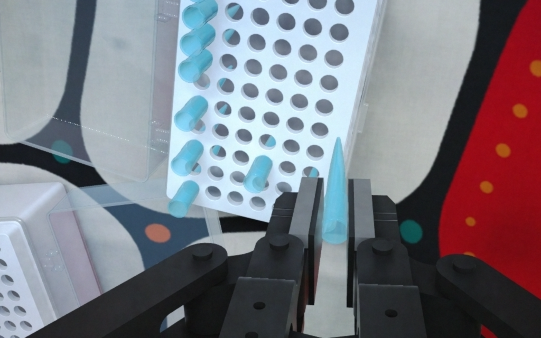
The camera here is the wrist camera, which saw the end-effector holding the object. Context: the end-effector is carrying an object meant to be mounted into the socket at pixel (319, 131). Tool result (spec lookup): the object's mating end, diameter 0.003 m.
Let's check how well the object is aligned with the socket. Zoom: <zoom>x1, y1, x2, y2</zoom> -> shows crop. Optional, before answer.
<zoom>290, 90, 400, 200</zoom>
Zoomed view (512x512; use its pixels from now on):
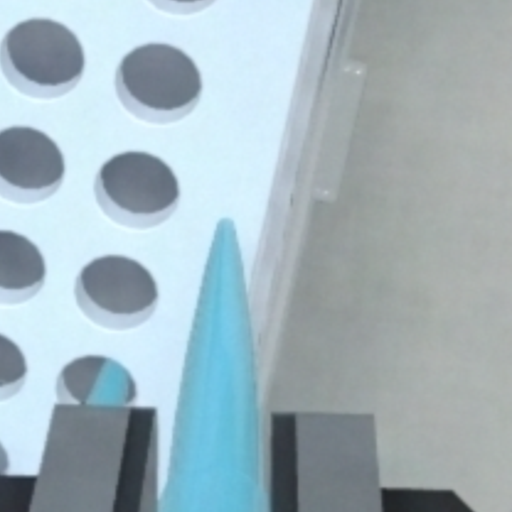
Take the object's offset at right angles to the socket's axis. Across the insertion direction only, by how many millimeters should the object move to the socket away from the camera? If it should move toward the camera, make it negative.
+2.8 mm
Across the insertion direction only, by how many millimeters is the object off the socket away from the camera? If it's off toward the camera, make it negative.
-2.8 mm
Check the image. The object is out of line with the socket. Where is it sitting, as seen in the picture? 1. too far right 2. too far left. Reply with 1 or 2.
1
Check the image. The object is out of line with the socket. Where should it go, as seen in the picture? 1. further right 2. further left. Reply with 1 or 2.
2
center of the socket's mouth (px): (136, 191)
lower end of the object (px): (226, 225)
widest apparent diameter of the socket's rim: 84 px
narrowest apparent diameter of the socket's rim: 76 px
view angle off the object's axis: 23.7°
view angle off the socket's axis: 24.1°
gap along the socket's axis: 7.3 mm
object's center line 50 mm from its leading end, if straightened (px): (148, 498)
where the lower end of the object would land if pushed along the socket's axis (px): (235, 193)
